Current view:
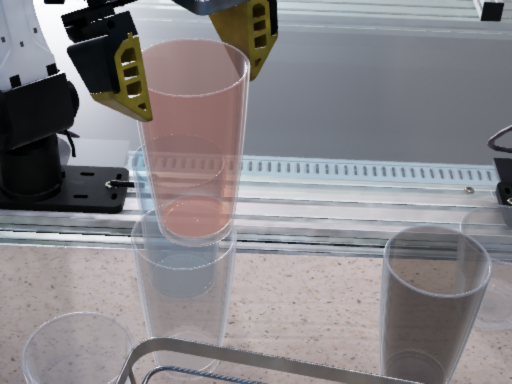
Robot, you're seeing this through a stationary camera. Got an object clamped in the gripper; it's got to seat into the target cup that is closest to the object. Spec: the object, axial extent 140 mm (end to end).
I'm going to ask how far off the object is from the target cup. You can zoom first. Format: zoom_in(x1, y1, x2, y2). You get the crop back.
zoom_in(40, 0, 350, 310)
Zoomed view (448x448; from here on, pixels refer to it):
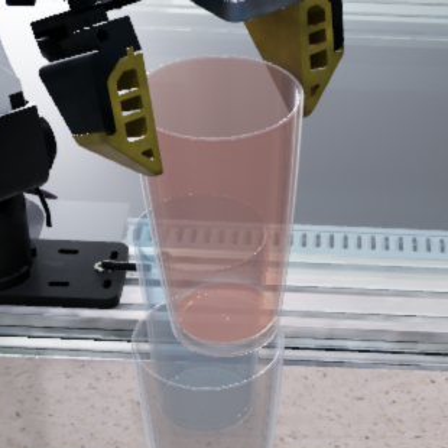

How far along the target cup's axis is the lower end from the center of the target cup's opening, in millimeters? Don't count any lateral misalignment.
8.6 mm

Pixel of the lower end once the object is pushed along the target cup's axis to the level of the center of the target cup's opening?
(225, 335)

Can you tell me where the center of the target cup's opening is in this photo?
(208, 338)

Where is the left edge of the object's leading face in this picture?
(171, 324)

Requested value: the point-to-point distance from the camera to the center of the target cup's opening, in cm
69.7 cm

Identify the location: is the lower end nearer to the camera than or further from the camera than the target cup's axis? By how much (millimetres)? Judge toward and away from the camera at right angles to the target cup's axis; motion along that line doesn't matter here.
2.6 mm further

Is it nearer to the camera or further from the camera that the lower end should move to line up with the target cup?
nearer

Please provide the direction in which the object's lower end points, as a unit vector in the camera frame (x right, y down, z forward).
[-0.01, 0.80, 0.60]

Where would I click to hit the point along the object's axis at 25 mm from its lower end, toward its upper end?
(224, 286)

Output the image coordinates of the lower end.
(225, 322)

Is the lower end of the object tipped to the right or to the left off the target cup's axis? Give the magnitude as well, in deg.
1 degree right

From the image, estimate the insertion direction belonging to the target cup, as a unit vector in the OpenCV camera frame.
[-0.03, 0.79, 0.61]

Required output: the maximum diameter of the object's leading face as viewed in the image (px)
108

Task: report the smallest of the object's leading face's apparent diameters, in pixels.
68

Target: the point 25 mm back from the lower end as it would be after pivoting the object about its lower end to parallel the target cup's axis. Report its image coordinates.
(225, 286)

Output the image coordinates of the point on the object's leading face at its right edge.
(279, 320)
